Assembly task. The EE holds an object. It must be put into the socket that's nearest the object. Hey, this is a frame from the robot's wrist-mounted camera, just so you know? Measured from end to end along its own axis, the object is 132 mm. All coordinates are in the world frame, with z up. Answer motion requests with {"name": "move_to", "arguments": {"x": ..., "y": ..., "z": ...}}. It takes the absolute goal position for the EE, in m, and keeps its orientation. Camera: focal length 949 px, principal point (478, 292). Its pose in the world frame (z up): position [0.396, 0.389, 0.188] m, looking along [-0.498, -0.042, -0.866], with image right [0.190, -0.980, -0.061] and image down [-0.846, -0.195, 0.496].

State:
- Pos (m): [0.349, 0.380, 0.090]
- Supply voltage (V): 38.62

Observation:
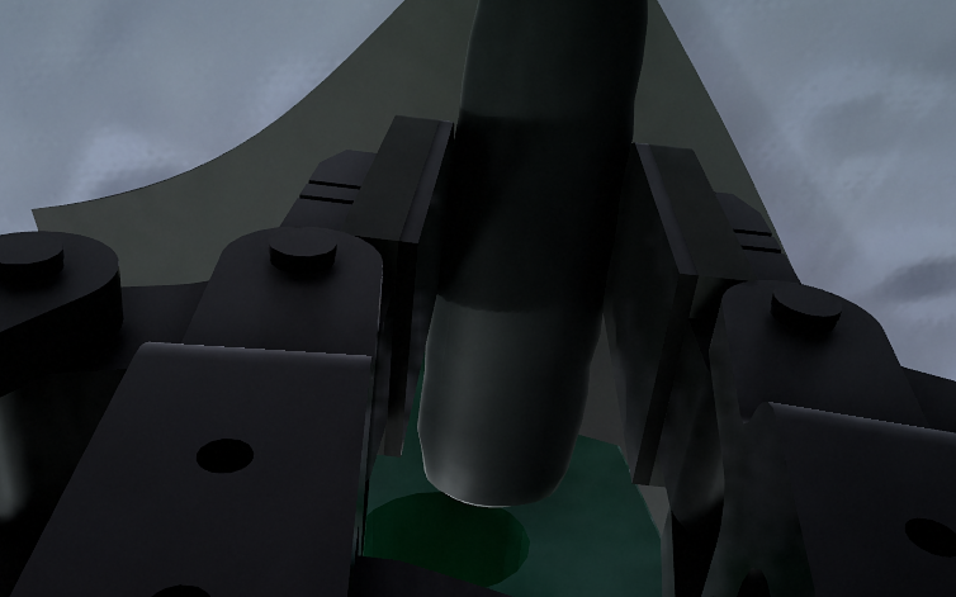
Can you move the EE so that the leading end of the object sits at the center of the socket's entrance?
{"name": "move_to", "arguments": {"x": 0.338, "y": 0.385, "z": 0.089}}
